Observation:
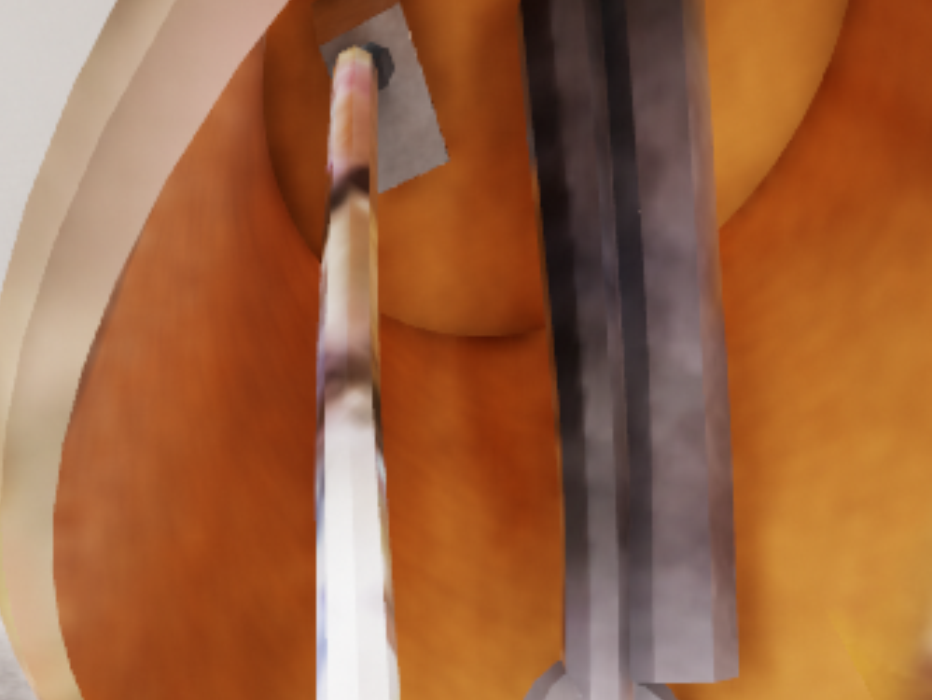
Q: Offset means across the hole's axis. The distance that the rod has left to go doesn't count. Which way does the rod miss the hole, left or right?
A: left

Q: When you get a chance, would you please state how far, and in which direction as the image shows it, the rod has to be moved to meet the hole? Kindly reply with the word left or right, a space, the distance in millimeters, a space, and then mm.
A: right 4 mm

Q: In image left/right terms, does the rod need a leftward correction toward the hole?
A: No

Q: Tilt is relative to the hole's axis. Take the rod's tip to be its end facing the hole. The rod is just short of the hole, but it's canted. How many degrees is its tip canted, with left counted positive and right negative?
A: -5°

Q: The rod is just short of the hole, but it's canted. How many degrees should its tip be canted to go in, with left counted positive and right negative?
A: +5°

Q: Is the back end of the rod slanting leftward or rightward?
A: It slants leftward.

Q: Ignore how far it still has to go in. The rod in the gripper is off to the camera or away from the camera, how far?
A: To the camera, 1 mm.
